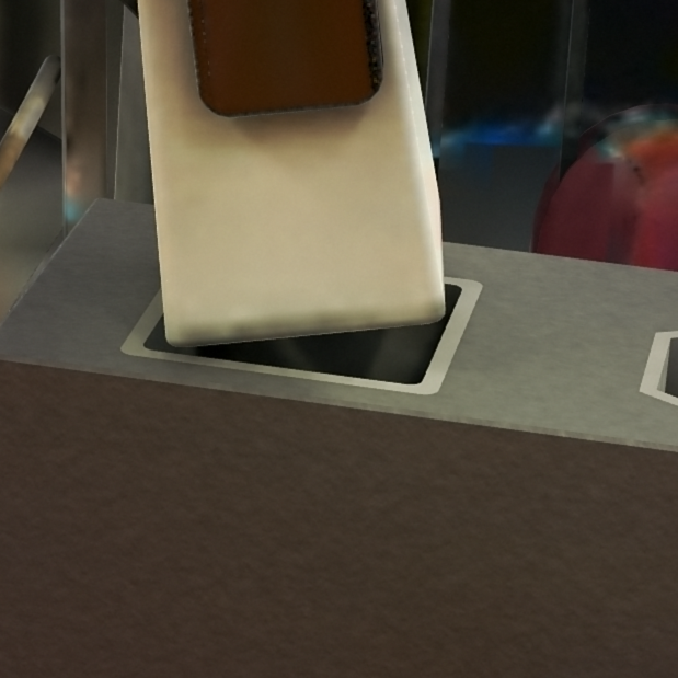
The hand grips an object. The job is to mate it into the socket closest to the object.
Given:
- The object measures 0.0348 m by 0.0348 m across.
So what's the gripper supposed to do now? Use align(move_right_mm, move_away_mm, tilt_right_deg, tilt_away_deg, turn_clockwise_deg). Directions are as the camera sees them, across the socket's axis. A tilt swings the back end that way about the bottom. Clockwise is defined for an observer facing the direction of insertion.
align(0.2, -0.4, 10, 5, 10)

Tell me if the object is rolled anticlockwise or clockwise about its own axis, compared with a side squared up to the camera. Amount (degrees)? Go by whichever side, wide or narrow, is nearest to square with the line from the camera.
clockwise, 4.0°

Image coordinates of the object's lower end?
[308, 277]

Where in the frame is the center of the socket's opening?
[307, 316]

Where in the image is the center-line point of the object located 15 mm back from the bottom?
[294, 171]

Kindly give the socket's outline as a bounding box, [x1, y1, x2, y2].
[140, 252, 464, 386]

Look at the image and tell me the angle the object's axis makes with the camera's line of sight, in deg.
64.2°

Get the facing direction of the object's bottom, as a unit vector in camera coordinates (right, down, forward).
[0.12, 0.88, 0.46]

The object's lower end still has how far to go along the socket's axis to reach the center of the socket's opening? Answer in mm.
5.2 mm

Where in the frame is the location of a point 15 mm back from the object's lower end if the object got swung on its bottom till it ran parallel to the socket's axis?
[315, 167]
